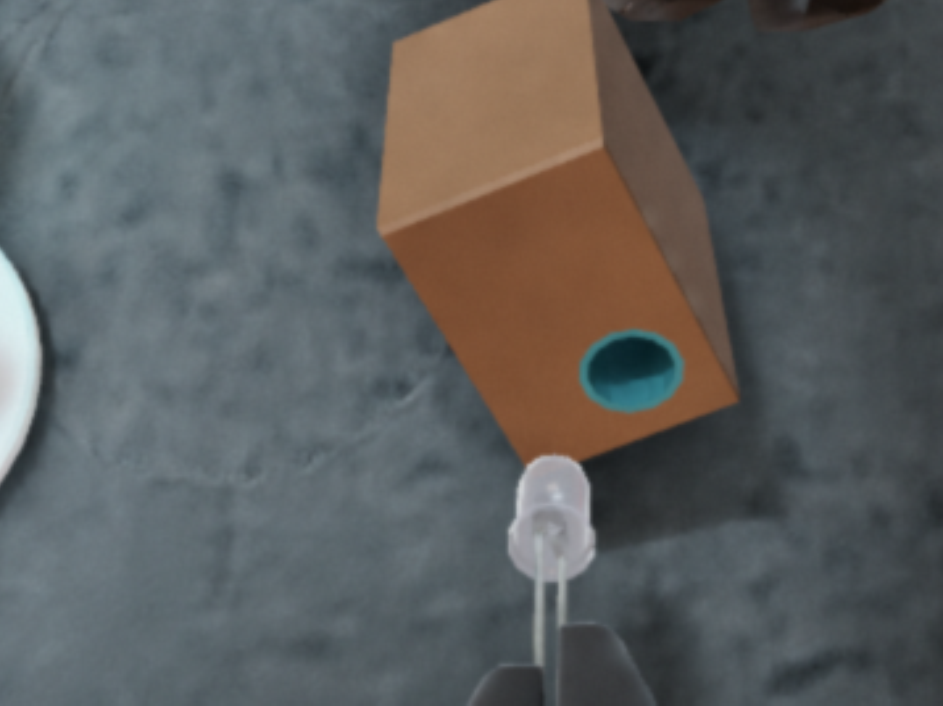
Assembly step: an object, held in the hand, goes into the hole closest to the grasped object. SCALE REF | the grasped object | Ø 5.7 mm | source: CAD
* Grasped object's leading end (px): [554, 471]
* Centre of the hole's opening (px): [631, 371]
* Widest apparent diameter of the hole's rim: 88 px
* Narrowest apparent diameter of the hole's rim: 68 px
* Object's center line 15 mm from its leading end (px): [548, 611]
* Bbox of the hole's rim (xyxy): [588, 336, 675, 405]
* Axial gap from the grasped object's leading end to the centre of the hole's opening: 7.1 mm
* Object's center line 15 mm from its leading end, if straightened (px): [562, 636]
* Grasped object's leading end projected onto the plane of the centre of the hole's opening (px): [551, 404]
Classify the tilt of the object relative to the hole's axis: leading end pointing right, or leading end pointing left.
Right
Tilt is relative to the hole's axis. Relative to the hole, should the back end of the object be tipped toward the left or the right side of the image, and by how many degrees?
Toward the right side, 3 degrees
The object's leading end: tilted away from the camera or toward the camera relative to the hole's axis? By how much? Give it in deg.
8° away
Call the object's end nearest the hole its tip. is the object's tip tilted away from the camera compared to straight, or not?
yes
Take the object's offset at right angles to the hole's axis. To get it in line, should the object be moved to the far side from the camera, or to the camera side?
To the camera side, 2.4 mm.
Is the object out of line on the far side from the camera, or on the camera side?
On the far side from the camera, 2.4 mm.
